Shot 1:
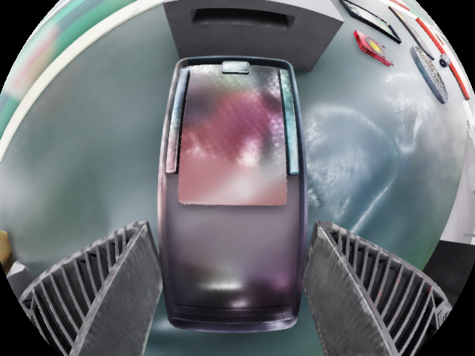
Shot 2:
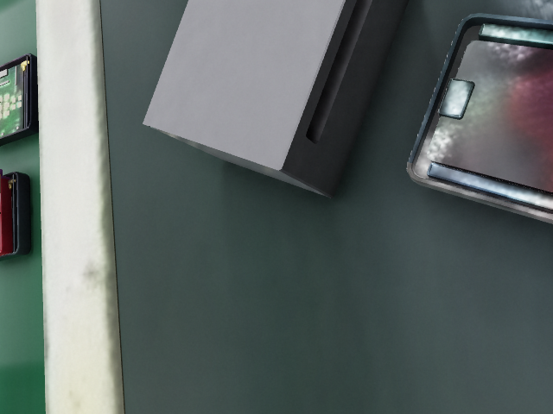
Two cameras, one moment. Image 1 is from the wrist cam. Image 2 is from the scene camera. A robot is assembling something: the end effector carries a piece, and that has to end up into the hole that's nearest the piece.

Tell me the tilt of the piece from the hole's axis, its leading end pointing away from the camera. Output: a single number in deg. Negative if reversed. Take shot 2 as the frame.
1
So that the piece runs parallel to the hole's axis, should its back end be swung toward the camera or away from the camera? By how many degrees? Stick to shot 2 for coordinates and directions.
Away, 1 degree
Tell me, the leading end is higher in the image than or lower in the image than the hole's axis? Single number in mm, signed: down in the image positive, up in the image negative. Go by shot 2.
5.3
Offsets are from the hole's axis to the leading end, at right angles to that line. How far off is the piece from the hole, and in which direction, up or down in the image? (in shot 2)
5.3 mm down
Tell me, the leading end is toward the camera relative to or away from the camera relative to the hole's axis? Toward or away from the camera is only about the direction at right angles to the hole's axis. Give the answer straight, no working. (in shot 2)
Away
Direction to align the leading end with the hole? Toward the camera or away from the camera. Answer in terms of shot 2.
Toward
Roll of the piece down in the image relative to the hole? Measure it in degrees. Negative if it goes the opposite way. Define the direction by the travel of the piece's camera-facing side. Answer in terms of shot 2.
2
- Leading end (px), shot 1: (234, 61)
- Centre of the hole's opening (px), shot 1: (242, 16)
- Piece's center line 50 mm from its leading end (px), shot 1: (232, 172)
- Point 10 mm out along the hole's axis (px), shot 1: (242, 26)
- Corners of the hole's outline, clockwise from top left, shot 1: (189, 9), (295, 16), (290, 31), (191, 25)
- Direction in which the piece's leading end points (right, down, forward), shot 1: [0.01, -0.99, 0.12]
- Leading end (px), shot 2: (433, 99)
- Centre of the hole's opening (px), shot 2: (341, 61)
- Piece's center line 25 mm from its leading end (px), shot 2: (526, 117)
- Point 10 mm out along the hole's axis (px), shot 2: (371, 67)
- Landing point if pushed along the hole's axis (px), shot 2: (344, 79)
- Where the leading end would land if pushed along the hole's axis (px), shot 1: (235, 26)
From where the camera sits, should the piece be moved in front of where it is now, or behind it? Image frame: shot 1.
in front
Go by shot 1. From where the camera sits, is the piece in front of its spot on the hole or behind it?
behind
